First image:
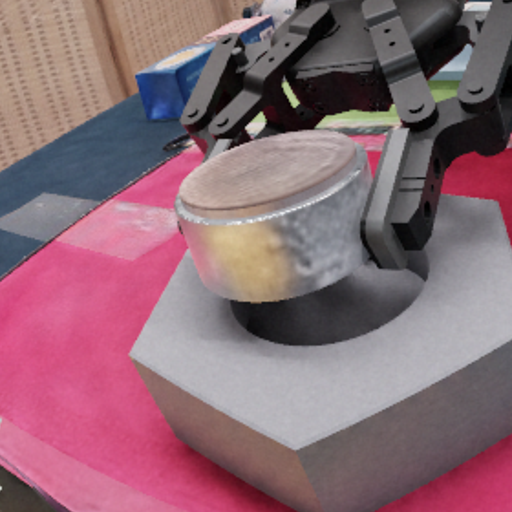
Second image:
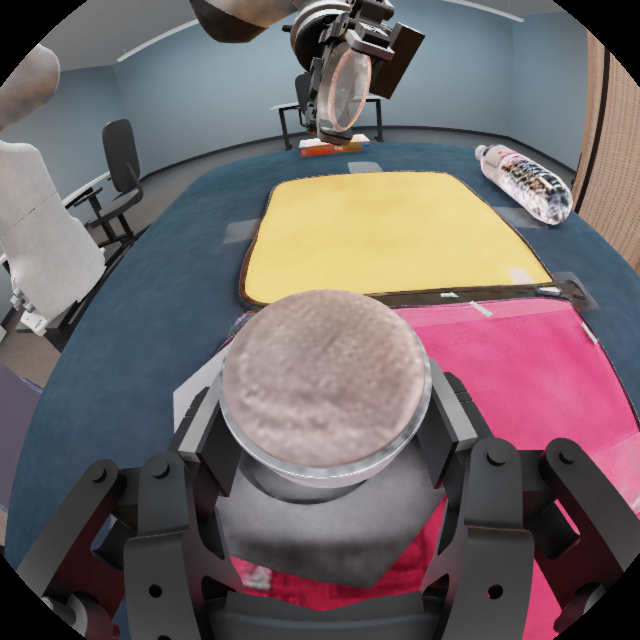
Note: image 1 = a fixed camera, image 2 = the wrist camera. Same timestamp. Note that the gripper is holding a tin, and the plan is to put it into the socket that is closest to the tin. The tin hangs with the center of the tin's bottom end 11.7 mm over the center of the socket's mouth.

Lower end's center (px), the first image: (290, 246)
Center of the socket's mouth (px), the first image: (327, 276)
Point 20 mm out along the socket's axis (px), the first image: (313, 222)
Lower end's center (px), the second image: (327, 402)
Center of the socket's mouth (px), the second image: (306, 421)
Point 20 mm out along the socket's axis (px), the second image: (295, 399)
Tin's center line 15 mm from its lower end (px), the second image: (324, 383)
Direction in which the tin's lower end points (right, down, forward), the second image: [0.07, 0.64, 0.76]
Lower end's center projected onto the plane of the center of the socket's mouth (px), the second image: (330, 415)
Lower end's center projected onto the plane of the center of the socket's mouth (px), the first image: (299, 277)
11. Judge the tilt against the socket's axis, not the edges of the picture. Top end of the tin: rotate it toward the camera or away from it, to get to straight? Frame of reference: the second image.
Away
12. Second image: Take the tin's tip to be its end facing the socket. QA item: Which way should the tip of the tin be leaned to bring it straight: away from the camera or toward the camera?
The tip should be leaned 3° toward the camera.
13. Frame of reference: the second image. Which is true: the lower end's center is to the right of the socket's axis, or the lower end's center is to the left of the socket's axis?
Right
